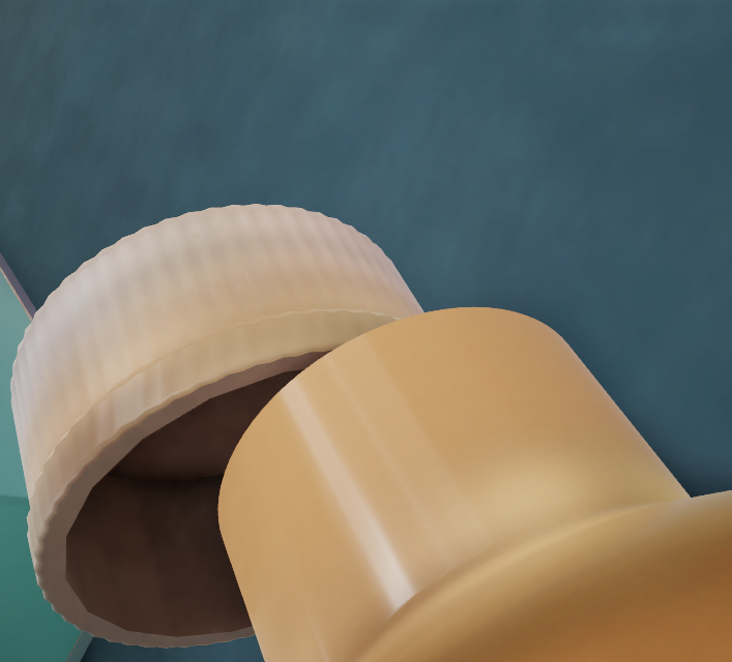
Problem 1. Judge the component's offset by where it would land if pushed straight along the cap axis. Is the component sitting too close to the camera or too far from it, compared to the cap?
Too close
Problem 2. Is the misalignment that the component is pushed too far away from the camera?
No
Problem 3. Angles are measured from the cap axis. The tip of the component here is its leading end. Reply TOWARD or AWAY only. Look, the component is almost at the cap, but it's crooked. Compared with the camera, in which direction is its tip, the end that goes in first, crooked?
AWAY
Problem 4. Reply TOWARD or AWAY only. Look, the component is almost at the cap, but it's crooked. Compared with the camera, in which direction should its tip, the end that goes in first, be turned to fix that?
TOWARD
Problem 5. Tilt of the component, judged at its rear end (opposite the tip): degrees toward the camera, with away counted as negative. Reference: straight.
5.8°
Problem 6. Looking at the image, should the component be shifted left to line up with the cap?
Yes
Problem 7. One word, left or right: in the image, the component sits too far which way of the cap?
right
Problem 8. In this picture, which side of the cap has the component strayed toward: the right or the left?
It has strayed toward the right.
